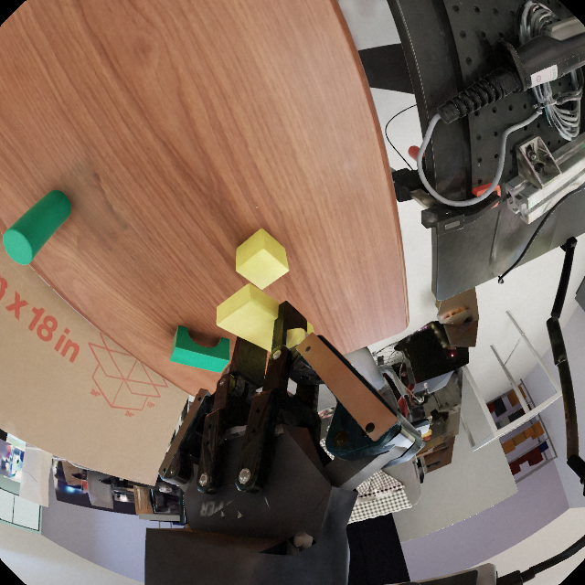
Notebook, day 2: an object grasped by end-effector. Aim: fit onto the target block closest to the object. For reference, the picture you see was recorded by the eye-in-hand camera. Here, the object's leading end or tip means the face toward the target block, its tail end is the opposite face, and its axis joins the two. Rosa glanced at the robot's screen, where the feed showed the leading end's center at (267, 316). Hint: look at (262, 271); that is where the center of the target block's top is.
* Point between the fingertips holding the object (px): (272, 323)
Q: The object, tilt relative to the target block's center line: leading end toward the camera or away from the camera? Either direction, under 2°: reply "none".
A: Toward
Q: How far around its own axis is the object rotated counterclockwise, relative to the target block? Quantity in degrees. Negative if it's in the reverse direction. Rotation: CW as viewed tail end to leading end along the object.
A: 1
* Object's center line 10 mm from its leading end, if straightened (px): (268, 328)
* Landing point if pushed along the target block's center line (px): (263, 273)
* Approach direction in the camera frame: [-0.14, -0.69, 0.71]
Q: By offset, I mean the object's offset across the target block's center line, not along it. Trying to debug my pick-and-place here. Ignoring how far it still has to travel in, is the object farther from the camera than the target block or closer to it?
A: Farther
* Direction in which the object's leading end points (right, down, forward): [-0.14, -0.74, 0.66]
